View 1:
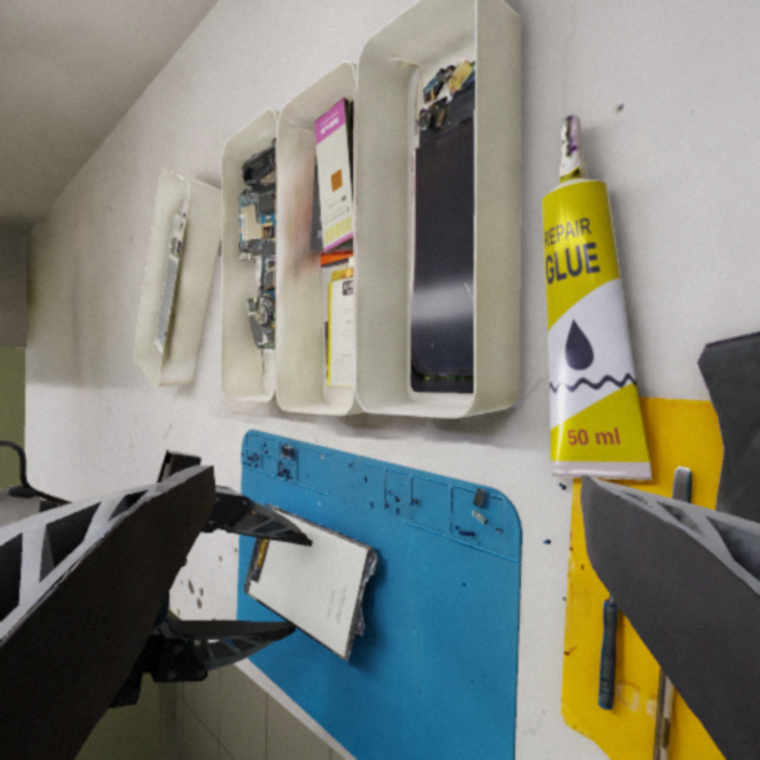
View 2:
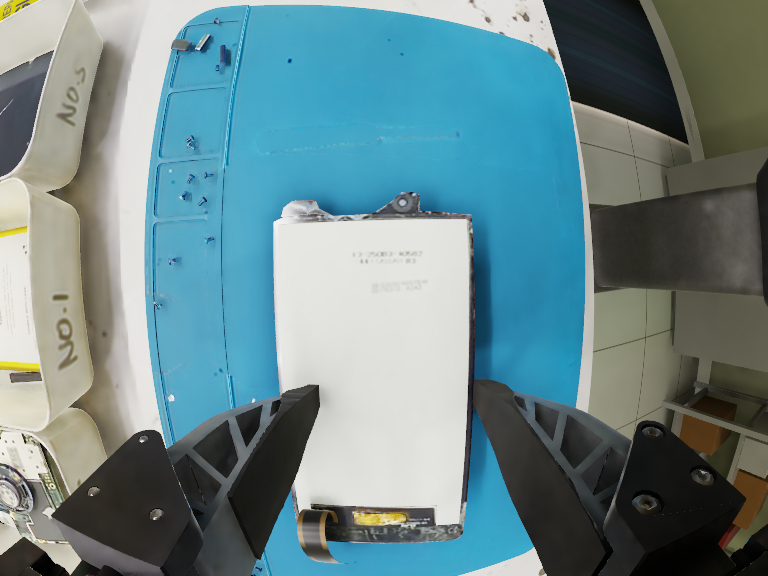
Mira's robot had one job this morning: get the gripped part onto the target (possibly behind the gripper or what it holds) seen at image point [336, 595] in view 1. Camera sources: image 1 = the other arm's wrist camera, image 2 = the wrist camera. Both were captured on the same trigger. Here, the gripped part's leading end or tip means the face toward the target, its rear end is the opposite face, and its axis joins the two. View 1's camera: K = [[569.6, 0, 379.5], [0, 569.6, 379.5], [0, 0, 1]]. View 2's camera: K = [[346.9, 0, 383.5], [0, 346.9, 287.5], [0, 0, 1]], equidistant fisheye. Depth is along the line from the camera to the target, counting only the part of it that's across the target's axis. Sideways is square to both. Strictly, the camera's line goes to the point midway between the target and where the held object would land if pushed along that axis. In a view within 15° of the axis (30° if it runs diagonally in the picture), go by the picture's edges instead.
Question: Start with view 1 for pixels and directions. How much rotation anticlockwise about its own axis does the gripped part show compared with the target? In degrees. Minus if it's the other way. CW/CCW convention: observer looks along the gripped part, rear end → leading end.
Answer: 1

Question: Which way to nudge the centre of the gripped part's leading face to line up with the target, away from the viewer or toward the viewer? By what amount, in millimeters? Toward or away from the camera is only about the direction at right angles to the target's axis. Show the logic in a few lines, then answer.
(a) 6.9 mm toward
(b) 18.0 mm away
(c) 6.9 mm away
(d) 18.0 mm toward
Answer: View 1: leading end at (298, 569), target at (336, 595)
View 2: leading end at (375, 413), target at (398, 334)
Let g be the gap along the axis, d the offset away from view 1's camera, and s the offset downward in view 1
s ≈ -23.0 mm
In view 1 it looks 22.5 mm out along the axis: 0.84 g + 0.55 d + 0.02 s = 22.5
In view 2 it looks 8.7 mm out along the axis: 0.32 g + 0.82 d + 0.48 s = 8.7
Solving: g = 15.5 mm, d = 18.0 mm
So: d

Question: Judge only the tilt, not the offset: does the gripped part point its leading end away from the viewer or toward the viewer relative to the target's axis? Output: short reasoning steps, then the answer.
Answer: Leading end at (298, 569)
10 mm back along its center line: (287, 569)
If it were straight, that would be at (286, 572)
The difference has a component of 0.9 px toward the viewer
At about 0.71 px/mm, that's 0.9 / 0.71 = 1.3 mm
Its rear end leans asin(1.3 / 10) = 7° that way, so its leading end points away from the viewer
So: Away
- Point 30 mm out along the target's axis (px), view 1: (300, 605)
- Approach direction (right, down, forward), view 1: [0.77, 0.01, 0.64]
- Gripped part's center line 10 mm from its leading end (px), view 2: (374, 424)
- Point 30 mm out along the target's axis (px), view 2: (424, 350)
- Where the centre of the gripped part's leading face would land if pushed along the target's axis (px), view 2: (367, 399)
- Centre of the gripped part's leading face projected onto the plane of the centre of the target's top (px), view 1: (316, 565)
